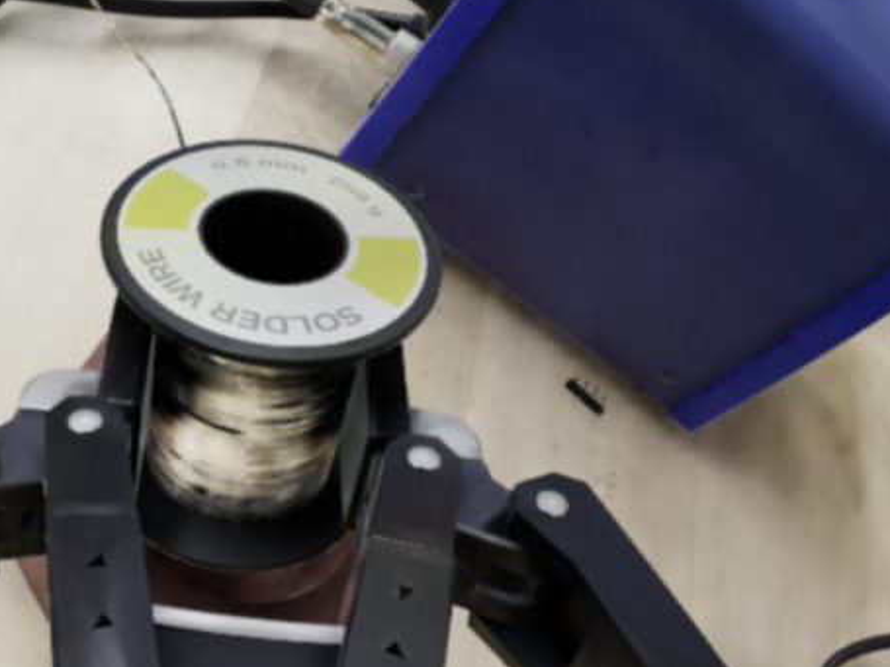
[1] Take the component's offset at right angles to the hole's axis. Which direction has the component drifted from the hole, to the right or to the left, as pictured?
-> It has drifted to the left.
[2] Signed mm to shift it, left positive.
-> -5.8 mm
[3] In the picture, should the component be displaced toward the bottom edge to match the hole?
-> No
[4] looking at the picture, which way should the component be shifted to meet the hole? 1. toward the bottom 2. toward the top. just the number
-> 2
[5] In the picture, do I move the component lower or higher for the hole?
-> Move it higher in the picture.
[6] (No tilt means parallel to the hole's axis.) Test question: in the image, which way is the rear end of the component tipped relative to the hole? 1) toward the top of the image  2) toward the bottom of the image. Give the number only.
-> 1
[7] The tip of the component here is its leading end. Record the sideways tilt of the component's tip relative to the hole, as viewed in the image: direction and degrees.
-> Right, 14°
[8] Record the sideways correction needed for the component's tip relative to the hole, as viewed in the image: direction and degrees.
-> Left, 14°
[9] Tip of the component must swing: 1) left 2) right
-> 1
